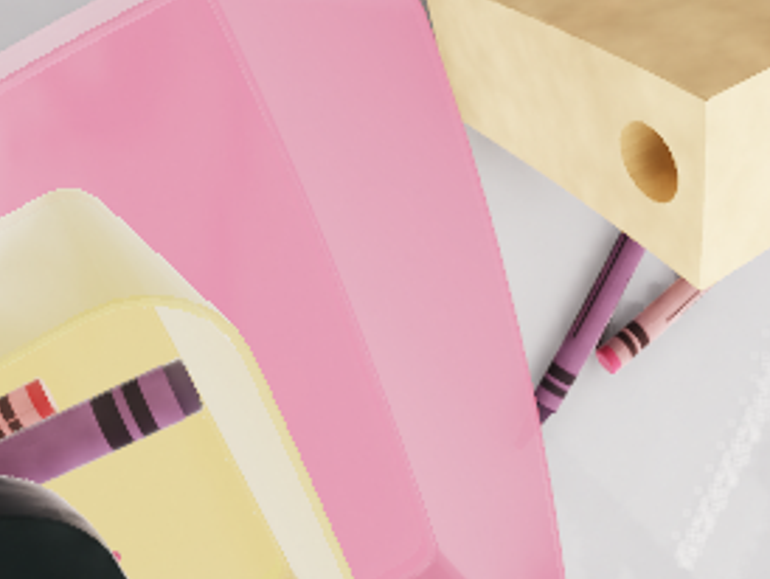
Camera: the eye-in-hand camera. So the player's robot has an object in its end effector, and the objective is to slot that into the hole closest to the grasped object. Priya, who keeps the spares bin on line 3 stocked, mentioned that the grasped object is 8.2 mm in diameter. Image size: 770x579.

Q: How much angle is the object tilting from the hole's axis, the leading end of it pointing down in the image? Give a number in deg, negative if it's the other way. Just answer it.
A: 2

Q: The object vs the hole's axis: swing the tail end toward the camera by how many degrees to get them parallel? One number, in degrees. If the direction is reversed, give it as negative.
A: 2

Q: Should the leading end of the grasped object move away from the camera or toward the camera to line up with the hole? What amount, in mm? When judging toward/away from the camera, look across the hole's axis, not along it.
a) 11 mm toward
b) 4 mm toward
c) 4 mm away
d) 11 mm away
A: b

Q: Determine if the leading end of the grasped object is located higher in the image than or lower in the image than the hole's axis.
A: Higher
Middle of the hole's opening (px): (648, 162)
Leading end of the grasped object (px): (193, 382)
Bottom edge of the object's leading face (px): (205, 409)
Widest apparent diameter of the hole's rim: 89 px
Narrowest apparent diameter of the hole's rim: 47 px
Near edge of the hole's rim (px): (670, 151)
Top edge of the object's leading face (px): (181, 356)
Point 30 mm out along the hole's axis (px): (499, 241)
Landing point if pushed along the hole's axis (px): (630, 156)
